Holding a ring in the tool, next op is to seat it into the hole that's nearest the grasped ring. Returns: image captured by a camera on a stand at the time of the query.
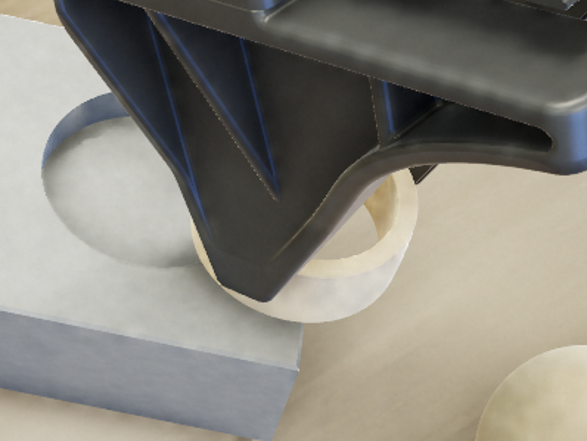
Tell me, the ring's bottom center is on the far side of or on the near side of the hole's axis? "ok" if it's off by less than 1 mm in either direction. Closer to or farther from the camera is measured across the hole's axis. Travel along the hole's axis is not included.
near side
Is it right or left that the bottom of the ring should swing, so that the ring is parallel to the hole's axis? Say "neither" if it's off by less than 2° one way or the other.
neither
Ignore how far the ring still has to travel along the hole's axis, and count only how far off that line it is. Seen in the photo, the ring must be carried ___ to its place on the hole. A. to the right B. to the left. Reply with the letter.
B
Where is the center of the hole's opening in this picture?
(152, 174)
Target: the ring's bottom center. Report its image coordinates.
(294, 233)
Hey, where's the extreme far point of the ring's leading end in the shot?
(315, 155)
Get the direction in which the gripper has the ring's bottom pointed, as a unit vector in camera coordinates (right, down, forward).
[-0.18, 0.65, 0.74]
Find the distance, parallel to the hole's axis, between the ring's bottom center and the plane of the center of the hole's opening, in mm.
1 mm
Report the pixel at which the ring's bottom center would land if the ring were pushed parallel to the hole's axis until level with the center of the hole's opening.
(293, 237)
